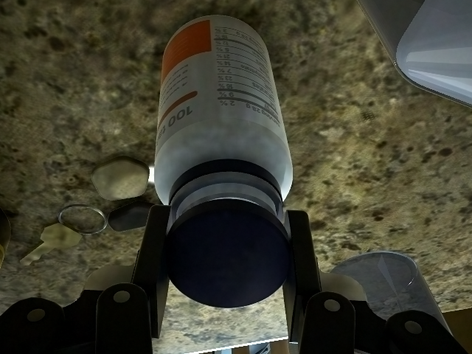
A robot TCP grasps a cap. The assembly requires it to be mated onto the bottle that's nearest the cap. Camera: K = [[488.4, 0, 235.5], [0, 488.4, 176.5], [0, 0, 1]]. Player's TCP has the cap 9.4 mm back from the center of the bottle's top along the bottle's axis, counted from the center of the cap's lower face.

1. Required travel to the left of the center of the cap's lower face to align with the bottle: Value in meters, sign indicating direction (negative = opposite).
0.000
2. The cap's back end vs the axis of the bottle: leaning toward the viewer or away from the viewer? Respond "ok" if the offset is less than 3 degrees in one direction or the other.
Toward
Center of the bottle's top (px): (227, 227)
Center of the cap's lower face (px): (228, 249)
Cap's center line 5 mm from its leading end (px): (227, 260)
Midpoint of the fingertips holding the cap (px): (228, 229)
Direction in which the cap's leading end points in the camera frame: [0.00, -0.52, 0.86]
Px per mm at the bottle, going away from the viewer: 2.0
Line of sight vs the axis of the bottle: 50 degrees
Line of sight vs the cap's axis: 40 degrees
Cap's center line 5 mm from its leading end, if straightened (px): (228, 263)
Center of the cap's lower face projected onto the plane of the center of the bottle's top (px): (226, 226)
